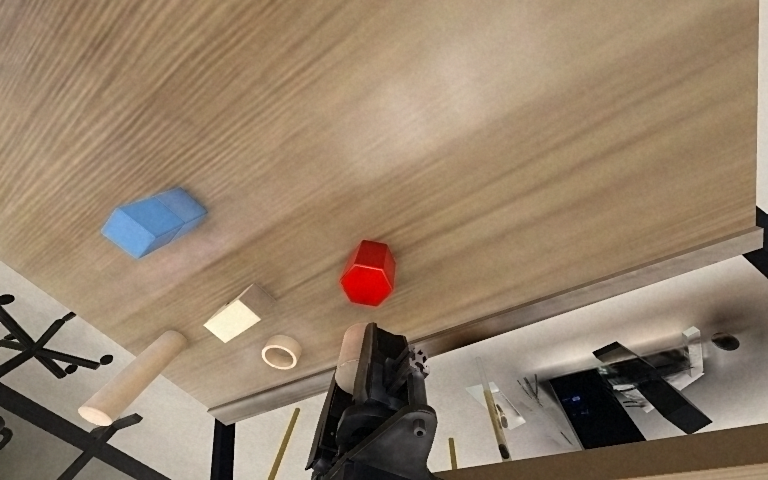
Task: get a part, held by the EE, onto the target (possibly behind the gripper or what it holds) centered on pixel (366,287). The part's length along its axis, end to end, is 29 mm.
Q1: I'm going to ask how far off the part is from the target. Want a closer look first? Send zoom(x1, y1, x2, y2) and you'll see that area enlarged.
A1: zoom(320, 240, 480, 400)
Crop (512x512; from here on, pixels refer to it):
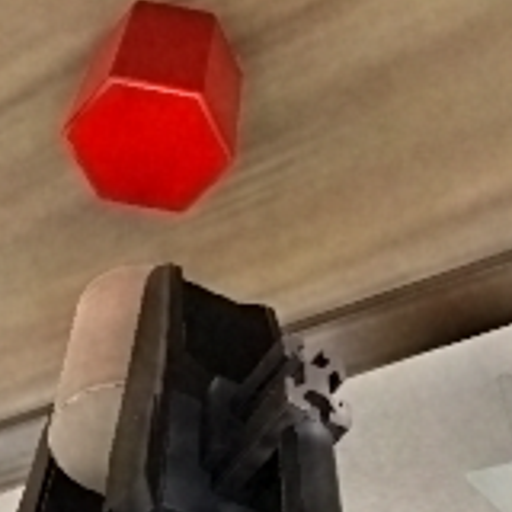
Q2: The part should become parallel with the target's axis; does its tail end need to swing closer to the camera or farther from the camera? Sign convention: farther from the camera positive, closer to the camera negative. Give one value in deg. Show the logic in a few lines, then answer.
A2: Leading end at (146, 316)
10 mm back along its center line: (141, 355)
If it were straight, that would be at (138, 357)
The difference has a component of 2.5 px closer to the camera
At about 3.48 px/mm, that's 2.5 / 3.48 = 0.7 mm
Its tail end leans asin(0.7 / 10) = 4° that way, so its leading end points farther from the camera
So: 4
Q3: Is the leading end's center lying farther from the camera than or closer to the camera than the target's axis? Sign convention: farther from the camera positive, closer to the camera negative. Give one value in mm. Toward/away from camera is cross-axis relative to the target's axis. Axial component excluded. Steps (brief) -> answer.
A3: Leading end at (146, 316), target at (147, 150)
Gap along the axis ≈ 36.2 mm
Pushed straight on, it lands at (170, 198)
Its miss has a component of 42.1 px farther from the camera
Scale that way ≈ 3.22 px/mm
Offset = 42.1 / 3.22 = 13.1 mm
So: 13.1
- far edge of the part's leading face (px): (135, 366)
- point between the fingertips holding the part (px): (154, 350)
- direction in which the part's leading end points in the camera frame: [0.03, -0.40, 0.92]
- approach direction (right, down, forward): [0.10, -0.45, 0.89]
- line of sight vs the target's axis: 39°
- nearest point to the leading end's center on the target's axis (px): (118, 262)
